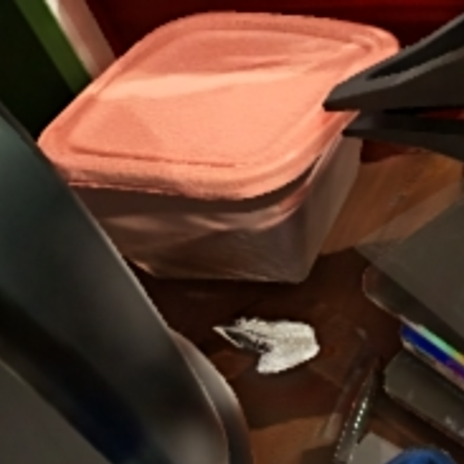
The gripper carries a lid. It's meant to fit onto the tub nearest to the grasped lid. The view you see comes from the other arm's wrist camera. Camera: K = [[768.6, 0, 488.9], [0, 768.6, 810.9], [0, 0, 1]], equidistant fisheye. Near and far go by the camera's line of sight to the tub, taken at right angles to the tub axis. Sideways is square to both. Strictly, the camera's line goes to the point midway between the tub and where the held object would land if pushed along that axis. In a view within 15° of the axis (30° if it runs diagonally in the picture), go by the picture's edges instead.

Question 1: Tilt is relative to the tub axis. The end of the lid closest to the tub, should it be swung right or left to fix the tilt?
It should be swung right.
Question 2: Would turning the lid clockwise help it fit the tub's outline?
No.
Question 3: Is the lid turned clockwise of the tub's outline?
Yes.
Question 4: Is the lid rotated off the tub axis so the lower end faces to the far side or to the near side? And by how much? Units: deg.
1 deg to the near side
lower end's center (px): (217, 98)
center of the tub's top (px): (211, 123)
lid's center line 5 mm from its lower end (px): (214, 88)
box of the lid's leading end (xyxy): [15, 25, 424, 210]
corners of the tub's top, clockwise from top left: (154, 59), (388, 48), (288, 216), (39, 224)
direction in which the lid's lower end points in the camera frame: [-0.07, 0.04, 1.00]
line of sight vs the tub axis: 55 deg
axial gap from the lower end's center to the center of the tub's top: 10.1 mm
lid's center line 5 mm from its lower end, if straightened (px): (213, 89)
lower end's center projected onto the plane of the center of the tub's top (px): (225, 117)
